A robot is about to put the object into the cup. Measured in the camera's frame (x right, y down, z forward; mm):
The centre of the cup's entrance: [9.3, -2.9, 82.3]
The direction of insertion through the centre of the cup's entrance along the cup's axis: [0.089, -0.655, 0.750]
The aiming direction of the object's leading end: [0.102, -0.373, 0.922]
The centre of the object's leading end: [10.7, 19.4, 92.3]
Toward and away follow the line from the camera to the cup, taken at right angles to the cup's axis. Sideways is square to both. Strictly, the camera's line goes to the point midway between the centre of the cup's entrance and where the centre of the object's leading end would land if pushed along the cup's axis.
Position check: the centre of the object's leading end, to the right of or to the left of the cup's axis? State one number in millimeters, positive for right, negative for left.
0
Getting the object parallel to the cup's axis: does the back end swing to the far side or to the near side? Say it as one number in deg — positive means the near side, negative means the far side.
-19
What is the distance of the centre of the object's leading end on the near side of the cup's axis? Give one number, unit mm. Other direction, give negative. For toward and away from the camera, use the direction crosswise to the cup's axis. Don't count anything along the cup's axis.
-23
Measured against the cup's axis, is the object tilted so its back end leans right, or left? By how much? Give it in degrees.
0°
